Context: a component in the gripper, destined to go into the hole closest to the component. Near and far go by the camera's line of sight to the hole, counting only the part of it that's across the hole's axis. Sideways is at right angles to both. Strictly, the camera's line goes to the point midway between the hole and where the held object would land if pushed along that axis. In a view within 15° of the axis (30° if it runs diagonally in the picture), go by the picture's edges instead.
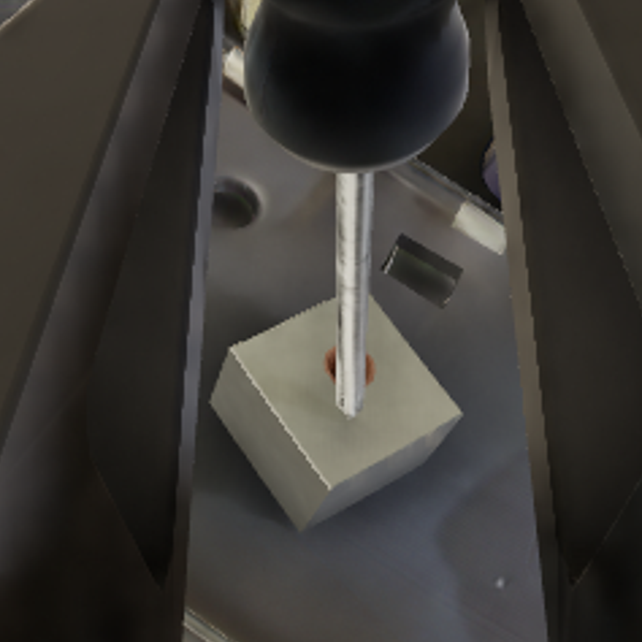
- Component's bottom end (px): (350, 416)
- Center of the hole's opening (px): (349, 366)
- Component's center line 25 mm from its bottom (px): (348, 350)
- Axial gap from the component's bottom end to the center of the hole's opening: 1 mm
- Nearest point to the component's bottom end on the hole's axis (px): (350, 364)
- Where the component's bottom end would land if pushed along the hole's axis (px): (349, 417)

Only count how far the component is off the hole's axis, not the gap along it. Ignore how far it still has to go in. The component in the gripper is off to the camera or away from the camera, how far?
To the camera, 8 mm.

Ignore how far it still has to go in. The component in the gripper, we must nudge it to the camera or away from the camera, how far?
Away from the camera, 8 mm.

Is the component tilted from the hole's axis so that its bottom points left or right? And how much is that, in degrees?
11.5° right

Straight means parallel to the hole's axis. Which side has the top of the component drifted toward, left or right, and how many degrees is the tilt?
Left, 11.5°
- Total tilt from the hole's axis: 12.5°
